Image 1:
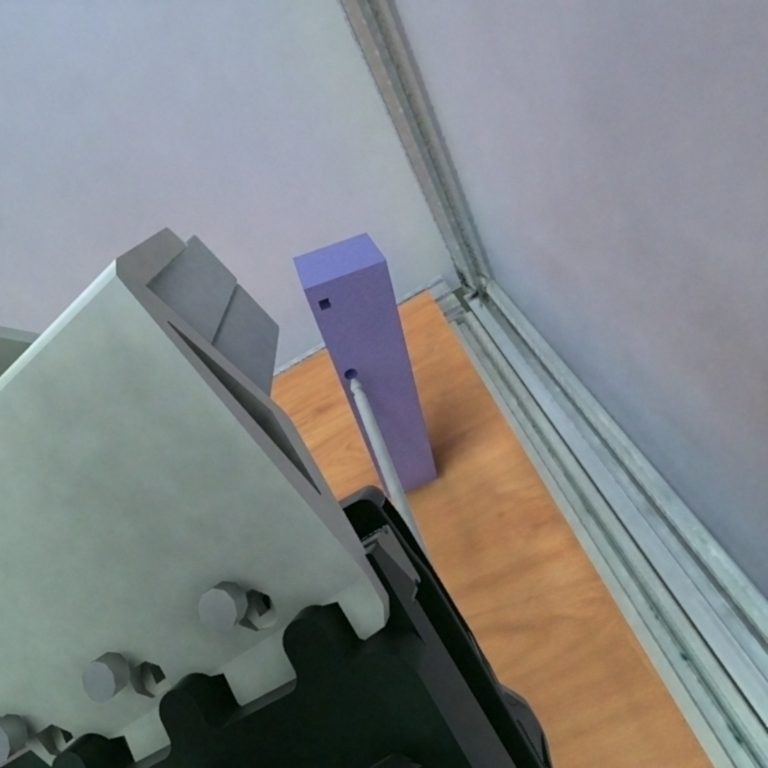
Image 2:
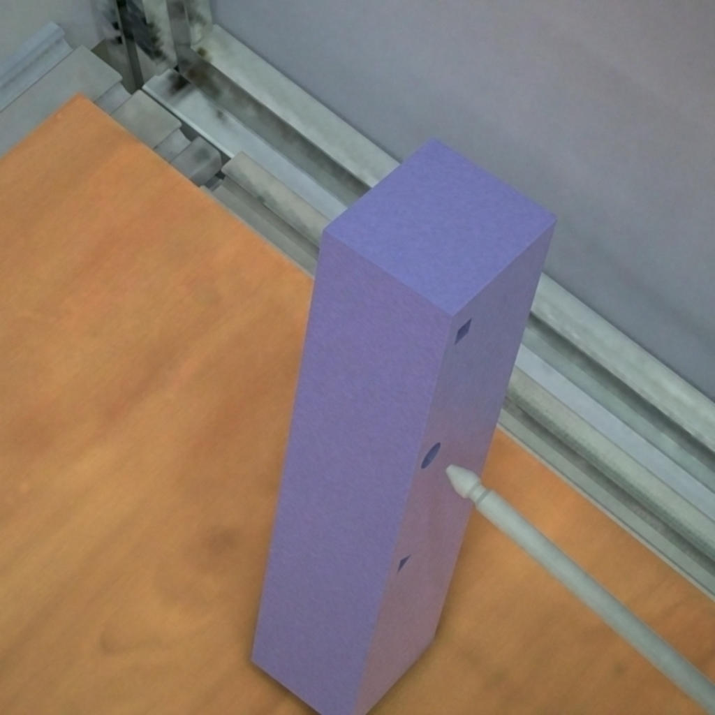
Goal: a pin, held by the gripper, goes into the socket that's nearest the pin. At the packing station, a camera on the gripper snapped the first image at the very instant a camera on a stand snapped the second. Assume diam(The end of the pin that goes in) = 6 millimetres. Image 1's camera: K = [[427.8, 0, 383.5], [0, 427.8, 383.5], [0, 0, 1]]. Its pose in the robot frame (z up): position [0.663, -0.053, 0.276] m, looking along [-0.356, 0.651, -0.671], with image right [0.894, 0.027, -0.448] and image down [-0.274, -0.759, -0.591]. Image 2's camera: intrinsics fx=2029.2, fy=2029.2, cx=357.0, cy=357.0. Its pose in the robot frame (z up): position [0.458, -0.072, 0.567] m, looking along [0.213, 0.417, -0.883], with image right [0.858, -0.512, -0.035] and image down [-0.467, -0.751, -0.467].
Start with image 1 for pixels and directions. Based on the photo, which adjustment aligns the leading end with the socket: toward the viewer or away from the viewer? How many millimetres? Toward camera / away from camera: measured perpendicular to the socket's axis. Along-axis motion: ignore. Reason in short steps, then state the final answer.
Image 1: leading end at [353, 379], socket at [350, 374]
Image 2: leading end at [447, 466], socket at [430, 455]
Let g be the gap along the axis, d the offset away from image 1's camera, and s the offset to the right in image 1
s ≈ 0.2 mm
In image 1 it looks 3.2 mm out along the axis: 0.64 g + 0.77 d = 3.2
In image 2 it looks 4.8 mm out along the axis: 0.97 g + 0.22 d + 0.15 s = 4.8
Solving: g = 4.9 mm, d = 0.1 mm
Final answer: 0.1 mm toward
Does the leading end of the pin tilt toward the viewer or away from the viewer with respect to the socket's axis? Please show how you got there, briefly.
If it were straight, the pin would be seen about 41° from end-on
It's seen about 52° from end-on
Its rear end leans 52 - 41 = 11° away from the viewer, so its leading end points toward the viewer
Final answer: Toward
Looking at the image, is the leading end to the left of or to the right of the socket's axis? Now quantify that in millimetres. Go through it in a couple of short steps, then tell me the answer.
Leading end at [353, 379], socket at [350, 374]
Gap along the axis ≈ 4.9 mm
Pushed straight in, it lands at [351, 374]
Its miss has a component of 0.4 px to the right
Scale that way ≈ 1.83 px/mm
Offset = 0.4 / 1.83 = 0.2 mm
Final answer: 0.2 mm right
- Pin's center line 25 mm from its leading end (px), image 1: [367, 415]
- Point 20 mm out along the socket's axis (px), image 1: [359, 397]
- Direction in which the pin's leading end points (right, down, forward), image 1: [-0.32, -0.74, 0.59]
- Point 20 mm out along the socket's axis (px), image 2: [498, 503]
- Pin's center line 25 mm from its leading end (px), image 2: [527, 537]
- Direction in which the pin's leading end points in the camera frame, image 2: [-0.74, -0.65, 0.16]
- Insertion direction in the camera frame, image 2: [-0.78, -0.54, 0.32]
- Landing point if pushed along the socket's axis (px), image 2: [431, 455]
